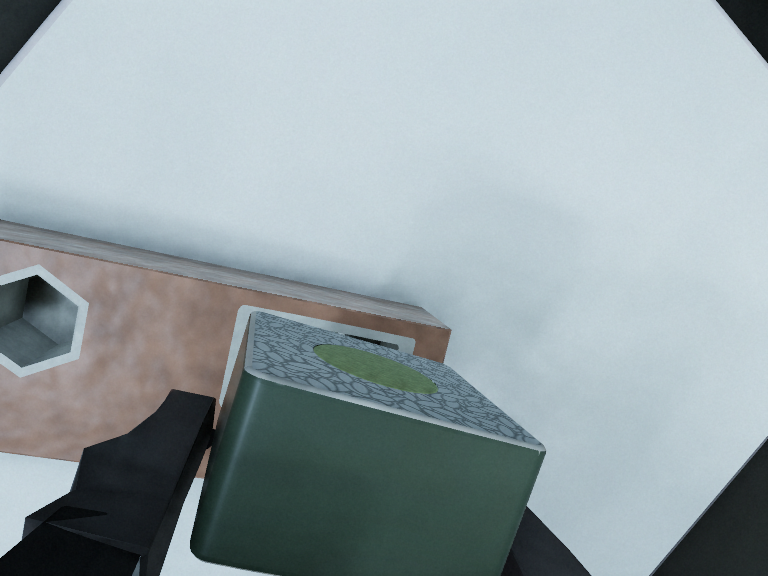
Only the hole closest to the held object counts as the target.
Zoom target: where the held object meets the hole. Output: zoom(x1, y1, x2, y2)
zoom(120, 156, 540, 576)
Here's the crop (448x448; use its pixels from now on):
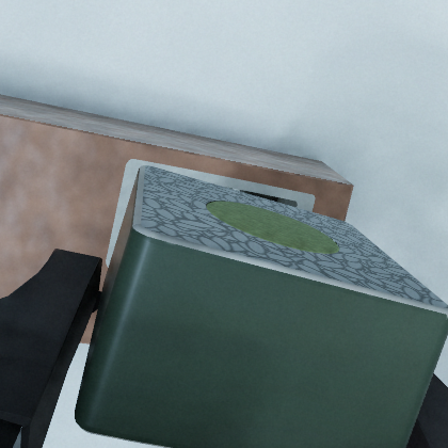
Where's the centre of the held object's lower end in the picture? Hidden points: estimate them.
(231, 250)
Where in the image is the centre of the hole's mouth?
(212, 230)
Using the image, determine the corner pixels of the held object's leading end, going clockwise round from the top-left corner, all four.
(141, 162), (351, 221), (313, 329), (104, 281)
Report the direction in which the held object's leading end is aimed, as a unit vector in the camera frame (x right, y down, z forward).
[-0.18, -0.16, 0.97]
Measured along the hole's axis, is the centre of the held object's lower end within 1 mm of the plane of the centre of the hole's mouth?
no
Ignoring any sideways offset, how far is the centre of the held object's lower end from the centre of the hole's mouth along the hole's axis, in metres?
0.0471 m
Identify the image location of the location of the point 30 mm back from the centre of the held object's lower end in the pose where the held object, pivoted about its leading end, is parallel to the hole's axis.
(256, 334)
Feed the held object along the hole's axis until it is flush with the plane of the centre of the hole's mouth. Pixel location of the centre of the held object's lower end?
(212, 186)
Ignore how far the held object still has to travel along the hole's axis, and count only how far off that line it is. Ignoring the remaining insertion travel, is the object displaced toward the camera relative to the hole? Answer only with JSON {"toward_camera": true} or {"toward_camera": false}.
{"toward_camera": true}
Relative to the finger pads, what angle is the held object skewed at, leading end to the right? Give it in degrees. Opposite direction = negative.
1
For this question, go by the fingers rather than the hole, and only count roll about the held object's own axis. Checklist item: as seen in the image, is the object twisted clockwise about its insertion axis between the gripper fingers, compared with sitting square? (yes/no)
Yes
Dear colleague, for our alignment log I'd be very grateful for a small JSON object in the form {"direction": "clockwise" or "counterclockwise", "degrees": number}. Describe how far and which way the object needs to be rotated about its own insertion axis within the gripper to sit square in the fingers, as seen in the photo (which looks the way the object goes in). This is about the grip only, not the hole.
{"direction": "counterclockwise", "degrees": 2}
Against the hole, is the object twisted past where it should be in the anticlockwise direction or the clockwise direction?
clockwise
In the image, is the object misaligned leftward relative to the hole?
No
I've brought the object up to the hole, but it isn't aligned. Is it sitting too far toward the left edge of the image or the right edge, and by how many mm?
The right edge, 2.7 mm
